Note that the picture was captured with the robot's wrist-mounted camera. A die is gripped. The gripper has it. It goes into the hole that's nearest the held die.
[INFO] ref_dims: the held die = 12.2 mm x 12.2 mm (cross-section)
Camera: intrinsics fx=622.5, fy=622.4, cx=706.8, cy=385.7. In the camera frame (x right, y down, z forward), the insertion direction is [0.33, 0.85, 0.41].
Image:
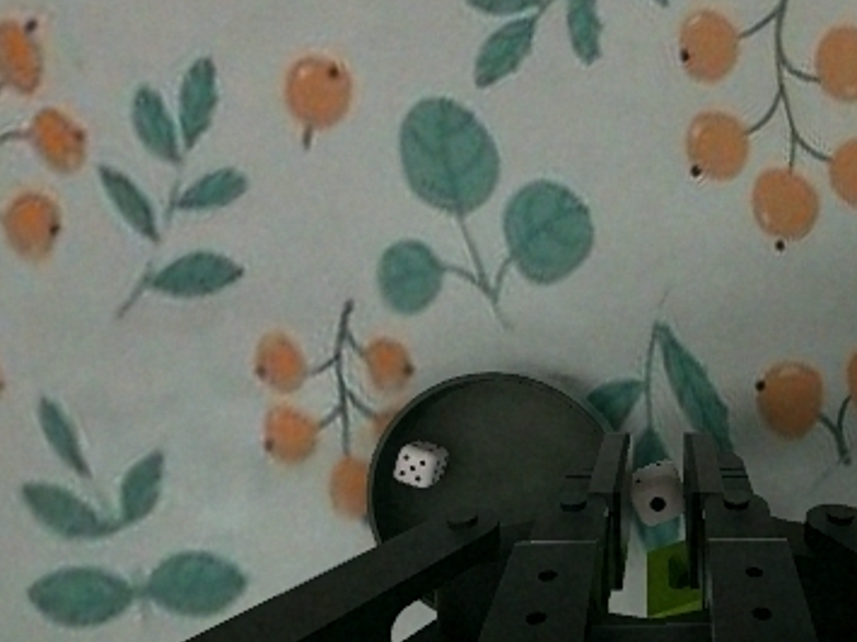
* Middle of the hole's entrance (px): (692, 565)
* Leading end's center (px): (667, 512)
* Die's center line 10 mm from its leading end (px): (652, 479)
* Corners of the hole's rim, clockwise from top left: (667, 556), (715, 540), (720, 574), (668, 592)
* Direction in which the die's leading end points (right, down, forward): [0.37, 0.88, 0.31]
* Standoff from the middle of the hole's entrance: 16.8 mm
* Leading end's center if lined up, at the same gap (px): (670, 516)
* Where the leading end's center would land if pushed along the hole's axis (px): (689, 560)
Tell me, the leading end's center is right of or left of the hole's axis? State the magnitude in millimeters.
0.2 mm left
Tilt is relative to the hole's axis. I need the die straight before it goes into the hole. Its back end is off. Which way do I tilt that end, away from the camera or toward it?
Toward the camera.
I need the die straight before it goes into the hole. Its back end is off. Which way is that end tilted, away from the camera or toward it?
Away from the camera.
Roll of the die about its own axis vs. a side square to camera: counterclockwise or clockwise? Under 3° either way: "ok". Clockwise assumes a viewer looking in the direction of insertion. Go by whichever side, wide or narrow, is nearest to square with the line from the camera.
Clockwise
